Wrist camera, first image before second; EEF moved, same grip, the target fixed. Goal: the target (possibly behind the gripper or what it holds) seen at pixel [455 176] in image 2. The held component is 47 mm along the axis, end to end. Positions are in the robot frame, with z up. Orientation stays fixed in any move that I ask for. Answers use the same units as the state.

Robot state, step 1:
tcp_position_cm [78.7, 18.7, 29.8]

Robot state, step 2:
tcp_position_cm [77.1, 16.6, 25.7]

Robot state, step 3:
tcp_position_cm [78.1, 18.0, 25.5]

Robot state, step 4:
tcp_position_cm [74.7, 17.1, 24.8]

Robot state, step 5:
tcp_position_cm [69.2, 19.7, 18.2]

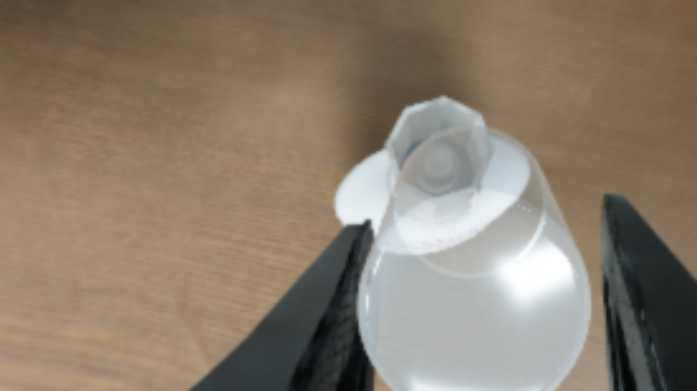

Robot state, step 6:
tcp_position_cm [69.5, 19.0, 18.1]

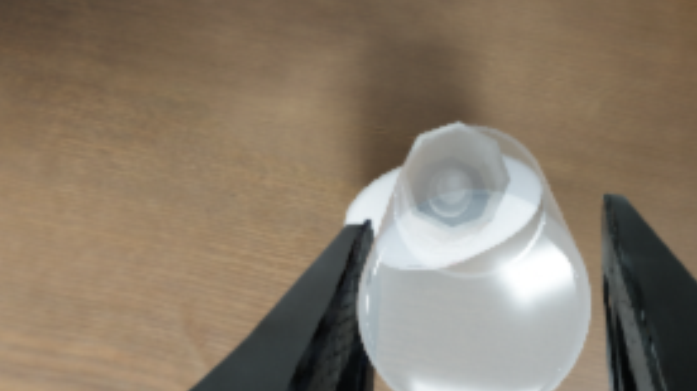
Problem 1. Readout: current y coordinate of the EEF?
19.0 cm

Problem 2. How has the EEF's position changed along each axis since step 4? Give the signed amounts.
[-5.2, 1.9, -6.7]
